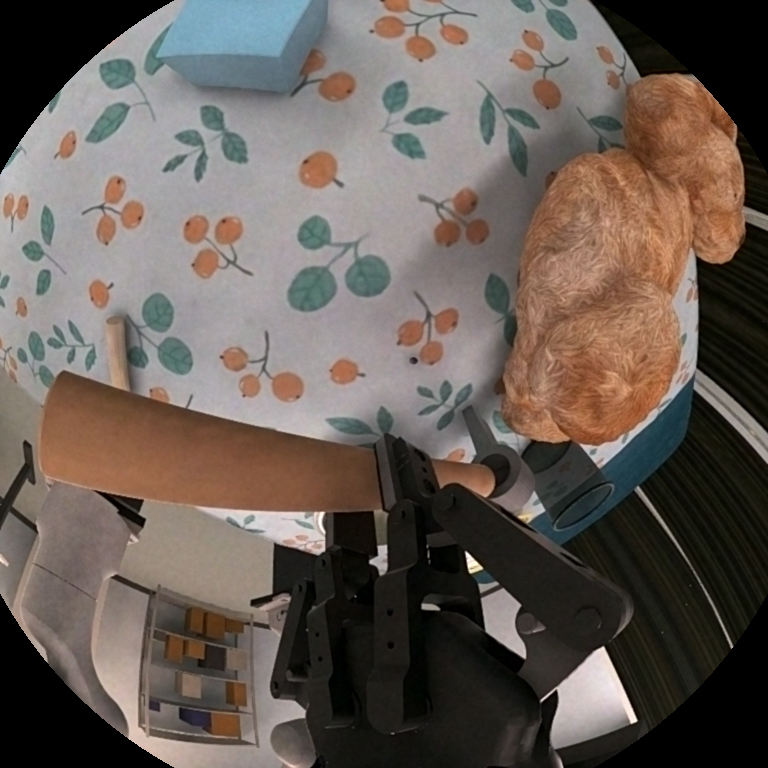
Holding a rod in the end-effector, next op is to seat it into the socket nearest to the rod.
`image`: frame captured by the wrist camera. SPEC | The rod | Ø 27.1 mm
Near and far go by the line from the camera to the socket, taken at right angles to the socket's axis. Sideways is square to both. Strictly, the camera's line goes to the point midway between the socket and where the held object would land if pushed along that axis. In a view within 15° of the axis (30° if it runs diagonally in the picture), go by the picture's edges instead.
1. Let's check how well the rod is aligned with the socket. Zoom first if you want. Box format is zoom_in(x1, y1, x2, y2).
zoom_in(390, 400, 560, 570)
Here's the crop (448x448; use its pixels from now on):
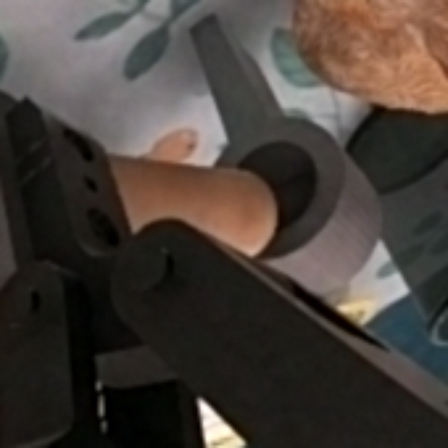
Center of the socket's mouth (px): [270, 186]
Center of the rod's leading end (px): [234, 215]
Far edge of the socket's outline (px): [240, 161]
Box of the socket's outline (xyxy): [226, 141, 317, 234]
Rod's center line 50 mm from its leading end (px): [158, 216]
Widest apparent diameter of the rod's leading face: 91 px
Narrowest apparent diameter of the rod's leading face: 84 px
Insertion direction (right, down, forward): [0.65, 0.56, 0.51]
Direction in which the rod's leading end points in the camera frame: [0.64, 0.27, 0.72]
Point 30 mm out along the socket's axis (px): [229, 148]
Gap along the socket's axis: 11 mm
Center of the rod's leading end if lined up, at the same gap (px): [257, 174]
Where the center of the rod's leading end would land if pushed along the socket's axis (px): [249, 226]

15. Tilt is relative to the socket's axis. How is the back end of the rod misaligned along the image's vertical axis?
Tilted down

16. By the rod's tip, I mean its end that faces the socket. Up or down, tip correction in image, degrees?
Down 12.6°

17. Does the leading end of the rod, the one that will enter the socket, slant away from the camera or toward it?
away

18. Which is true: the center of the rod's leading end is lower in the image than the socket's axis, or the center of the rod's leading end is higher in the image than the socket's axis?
Lower
